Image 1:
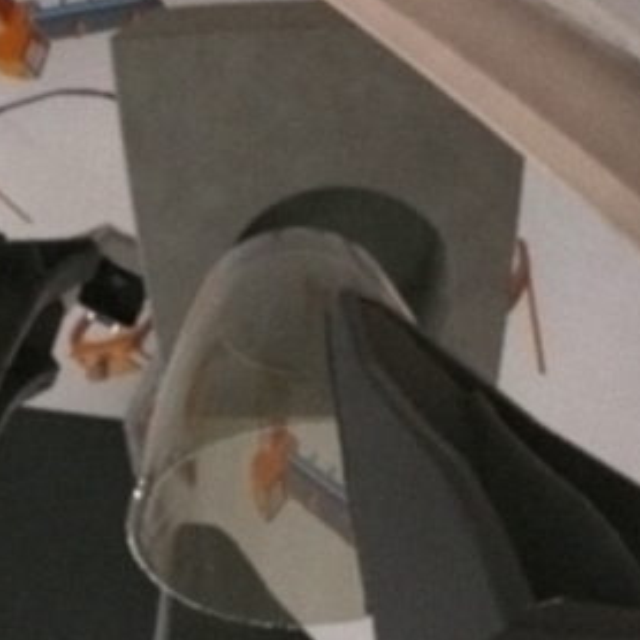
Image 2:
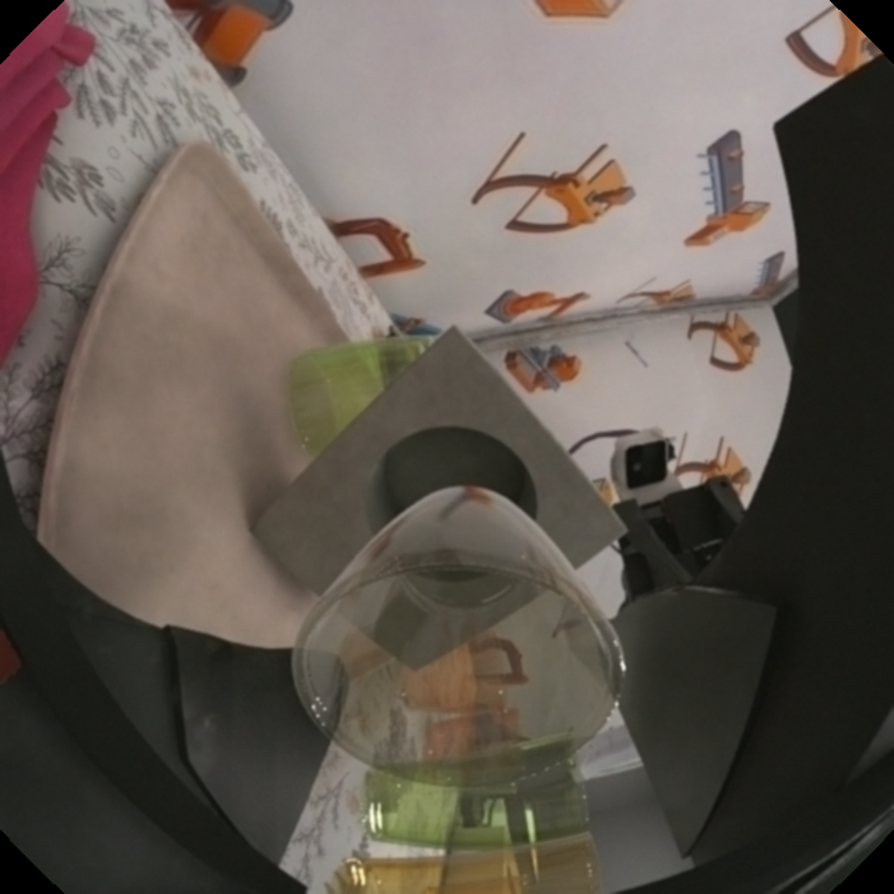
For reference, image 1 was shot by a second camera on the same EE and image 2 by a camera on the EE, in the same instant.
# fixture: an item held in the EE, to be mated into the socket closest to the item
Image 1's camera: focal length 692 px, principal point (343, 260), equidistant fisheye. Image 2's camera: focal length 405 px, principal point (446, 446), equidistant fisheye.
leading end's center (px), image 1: (295, 309)
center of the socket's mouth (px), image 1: (339, 293)
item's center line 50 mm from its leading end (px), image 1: (304, 439)
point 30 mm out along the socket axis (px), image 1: (341, 353)
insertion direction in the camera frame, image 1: [-0.02, -0.48, 0.87]
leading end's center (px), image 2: (464, 552)
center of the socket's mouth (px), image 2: (450, 511)
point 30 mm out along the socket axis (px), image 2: (446, 549)
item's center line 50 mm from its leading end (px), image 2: (461, 630)
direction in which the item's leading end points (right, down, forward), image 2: [0.06, -0.20, 0.98]
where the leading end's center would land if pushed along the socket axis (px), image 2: (465, 535)
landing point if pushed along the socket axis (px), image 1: (297, 286)
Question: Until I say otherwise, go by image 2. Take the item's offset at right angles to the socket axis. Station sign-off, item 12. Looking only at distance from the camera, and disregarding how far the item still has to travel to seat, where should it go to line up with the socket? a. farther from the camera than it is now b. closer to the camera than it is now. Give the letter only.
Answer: b
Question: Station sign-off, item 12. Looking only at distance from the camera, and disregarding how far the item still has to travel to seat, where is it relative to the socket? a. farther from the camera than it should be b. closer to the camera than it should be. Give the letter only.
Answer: a
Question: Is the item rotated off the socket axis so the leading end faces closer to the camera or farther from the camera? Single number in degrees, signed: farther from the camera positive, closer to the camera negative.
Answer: +6
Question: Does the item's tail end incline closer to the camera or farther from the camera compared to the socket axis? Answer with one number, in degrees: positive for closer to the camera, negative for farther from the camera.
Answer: +6
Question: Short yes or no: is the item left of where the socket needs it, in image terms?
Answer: No
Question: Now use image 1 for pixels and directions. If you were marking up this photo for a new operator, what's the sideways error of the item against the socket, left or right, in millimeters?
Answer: Left, 12.7 mm
